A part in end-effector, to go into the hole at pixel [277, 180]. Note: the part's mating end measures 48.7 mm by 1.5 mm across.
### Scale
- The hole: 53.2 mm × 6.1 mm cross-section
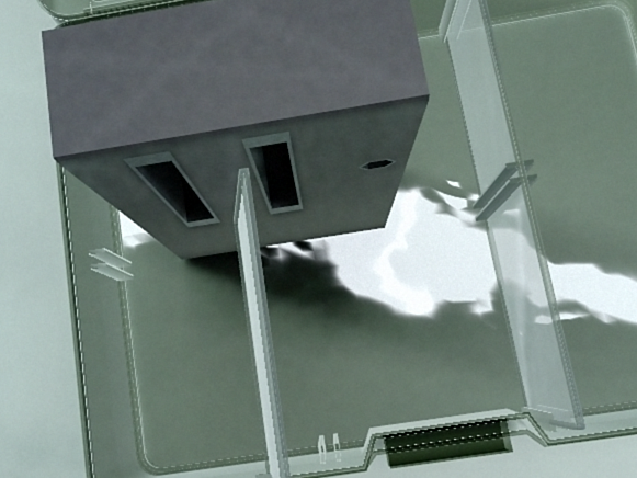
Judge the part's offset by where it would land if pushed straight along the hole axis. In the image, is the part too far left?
Yes
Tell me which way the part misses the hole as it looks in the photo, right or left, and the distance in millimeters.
Left, 7.6 millimeters
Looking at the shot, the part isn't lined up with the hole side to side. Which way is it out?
Left
